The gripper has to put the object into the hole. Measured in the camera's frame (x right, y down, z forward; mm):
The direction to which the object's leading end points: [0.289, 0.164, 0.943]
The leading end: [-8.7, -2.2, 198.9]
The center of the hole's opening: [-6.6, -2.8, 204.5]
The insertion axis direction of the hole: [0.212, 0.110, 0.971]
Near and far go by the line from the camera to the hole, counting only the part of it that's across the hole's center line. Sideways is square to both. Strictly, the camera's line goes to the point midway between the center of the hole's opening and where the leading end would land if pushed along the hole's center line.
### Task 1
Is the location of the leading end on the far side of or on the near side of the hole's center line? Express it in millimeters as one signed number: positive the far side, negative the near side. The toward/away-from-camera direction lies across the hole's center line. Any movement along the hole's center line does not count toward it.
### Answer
0.2
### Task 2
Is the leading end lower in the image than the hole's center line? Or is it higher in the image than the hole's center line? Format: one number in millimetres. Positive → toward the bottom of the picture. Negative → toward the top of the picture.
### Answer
1.6
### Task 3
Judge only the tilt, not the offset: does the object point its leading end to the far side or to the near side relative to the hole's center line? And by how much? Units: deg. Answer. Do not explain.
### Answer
Near side, 6°
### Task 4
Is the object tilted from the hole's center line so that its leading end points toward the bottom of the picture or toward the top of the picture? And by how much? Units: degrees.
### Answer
Down, 1°
